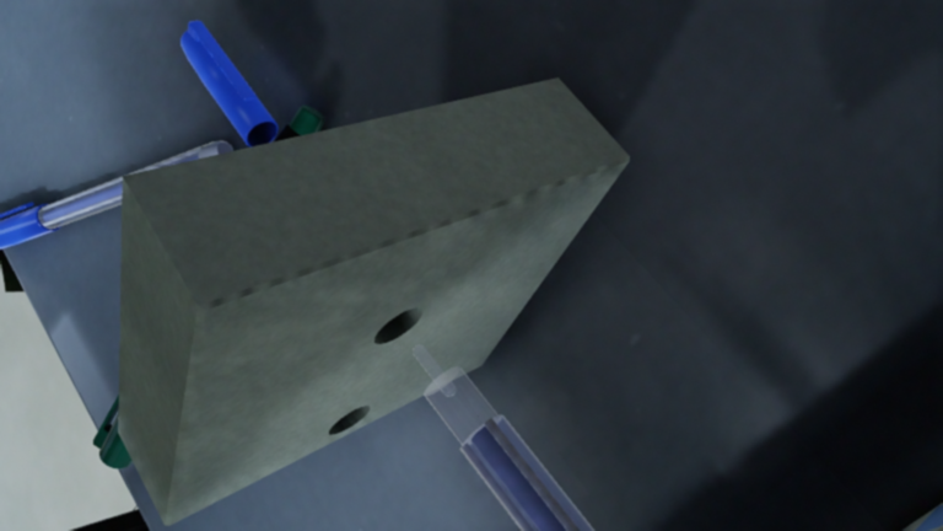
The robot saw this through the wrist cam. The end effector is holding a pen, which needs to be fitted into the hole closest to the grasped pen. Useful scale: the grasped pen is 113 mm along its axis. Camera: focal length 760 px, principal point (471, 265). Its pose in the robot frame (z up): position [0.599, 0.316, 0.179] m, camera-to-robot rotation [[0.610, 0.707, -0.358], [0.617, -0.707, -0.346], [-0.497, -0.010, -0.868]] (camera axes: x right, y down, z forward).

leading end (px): (415, 346)
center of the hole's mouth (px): (399, 326)
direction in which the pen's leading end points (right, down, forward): [-0.61, -0.71, 0.35]
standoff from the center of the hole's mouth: 6.9 mm
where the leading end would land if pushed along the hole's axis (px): (393, 315)
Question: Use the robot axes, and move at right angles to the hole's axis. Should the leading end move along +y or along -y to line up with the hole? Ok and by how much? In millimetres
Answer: -y, 3.5 mm
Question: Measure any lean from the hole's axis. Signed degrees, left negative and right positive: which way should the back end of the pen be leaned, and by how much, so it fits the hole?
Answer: -2.9°
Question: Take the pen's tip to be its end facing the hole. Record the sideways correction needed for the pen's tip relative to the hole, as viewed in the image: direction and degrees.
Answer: Right, 2.9°
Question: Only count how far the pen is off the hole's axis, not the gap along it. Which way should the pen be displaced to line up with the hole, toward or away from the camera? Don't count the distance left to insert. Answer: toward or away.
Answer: away
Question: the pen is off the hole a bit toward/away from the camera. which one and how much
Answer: toward, 6.4 mm
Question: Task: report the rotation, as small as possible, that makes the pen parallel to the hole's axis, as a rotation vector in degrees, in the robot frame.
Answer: [0, 0, -3]
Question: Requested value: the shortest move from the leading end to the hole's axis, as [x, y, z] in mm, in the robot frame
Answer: [-0.2, -3.5, -5.3]
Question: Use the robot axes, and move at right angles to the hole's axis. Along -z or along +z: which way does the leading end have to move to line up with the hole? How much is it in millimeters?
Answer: -z, 5.3 mm
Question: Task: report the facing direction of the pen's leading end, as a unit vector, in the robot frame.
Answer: [-1.00, 0.01, 0.00]
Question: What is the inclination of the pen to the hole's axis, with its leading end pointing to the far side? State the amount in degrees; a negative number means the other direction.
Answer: +1.4
